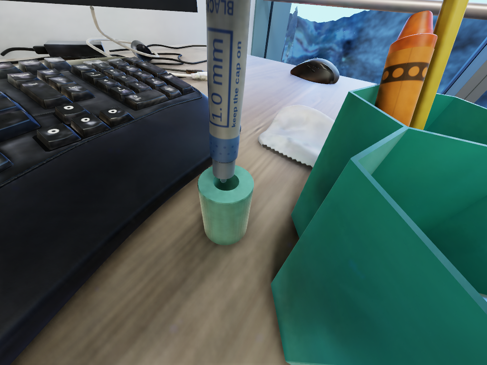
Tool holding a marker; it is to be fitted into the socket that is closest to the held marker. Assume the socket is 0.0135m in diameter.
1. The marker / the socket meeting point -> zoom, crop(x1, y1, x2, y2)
crop(170, 70, 330, 230)
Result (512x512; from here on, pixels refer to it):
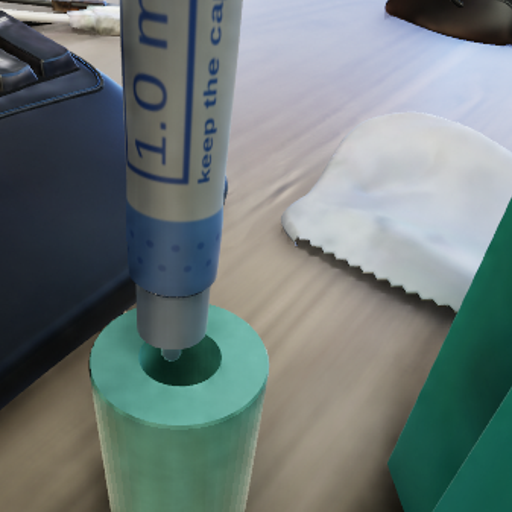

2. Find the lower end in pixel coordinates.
(171, 358)

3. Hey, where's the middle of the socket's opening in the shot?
(180, 355)

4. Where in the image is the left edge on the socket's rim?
(138, 355)

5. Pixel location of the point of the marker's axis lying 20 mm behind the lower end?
(174, 247)

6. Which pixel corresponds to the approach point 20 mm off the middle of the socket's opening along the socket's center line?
(181, 252)

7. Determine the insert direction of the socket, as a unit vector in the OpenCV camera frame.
[-0.08, 0.71, 0.70]

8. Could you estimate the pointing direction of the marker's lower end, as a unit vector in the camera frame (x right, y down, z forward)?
[-0.10, 0.73, 0.67]

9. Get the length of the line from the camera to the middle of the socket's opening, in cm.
9.1 cm

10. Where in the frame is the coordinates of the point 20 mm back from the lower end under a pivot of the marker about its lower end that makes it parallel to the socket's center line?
(170, 250)

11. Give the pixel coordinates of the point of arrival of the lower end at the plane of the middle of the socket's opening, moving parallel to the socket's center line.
(171, 367)

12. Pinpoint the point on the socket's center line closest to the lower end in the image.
(180, 346)

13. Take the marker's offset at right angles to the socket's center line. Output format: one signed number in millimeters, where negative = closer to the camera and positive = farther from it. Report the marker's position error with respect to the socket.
-2.7

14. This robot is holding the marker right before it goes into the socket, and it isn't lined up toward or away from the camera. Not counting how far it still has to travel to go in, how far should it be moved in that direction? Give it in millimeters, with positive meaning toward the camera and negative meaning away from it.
-2.7 mm

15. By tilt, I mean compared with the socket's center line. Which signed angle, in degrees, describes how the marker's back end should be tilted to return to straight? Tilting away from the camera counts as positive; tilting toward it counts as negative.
-2°

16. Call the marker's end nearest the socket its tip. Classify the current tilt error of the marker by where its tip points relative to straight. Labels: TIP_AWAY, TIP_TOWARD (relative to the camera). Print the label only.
TIP_TOWARD
